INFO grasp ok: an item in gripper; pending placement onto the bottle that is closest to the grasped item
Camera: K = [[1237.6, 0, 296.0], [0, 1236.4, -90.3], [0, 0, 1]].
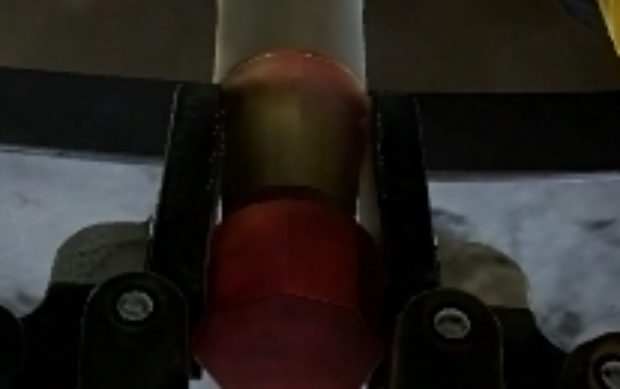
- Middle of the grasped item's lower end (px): [290, 259]
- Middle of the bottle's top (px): [288, 232]
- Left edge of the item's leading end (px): [202, 258]
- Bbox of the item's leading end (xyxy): [203, 200, 377, 314]
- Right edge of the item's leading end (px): [379, 260]
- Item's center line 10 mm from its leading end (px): [289, 322]
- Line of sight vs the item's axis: 50.9°
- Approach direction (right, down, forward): [0.00, -0.54, 0.84]
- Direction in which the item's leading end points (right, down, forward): [0.02, -0.58, 0.82]
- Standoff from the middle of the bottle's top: 5.0 mm
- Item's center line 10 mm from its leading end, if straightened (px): [290, 320]
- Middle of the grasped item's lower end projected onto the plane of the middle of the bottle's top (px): [290, 231]
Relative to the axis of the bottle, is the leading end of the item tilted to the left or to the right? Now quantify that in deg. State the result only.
Right, 1.0°
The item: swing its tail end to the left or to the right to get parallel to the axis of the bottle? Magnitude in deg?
Right, 1.0°
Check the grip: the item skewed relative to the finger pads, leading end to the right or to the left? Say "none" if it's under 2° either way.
none
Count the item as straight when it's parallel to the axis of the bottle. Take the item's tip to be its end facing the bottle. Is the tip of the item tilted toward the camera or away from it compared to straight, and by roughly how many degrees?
Toward the camera, 2.7°
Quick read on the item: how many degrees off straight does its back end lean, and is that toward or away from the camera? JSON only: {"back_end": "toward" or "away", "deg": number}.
{"back_end": "away", "deg": 2.7}
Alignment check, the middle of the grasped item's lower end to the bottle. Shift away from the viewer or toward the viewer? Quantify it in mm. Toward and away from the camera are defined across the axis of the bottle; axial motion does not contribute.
Away, 0.1 mm
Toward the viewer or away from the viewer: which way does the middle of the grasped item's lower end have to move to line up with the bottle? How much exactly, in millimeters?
Away, 0.1 mm
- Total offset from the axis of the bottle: 0.3 mm
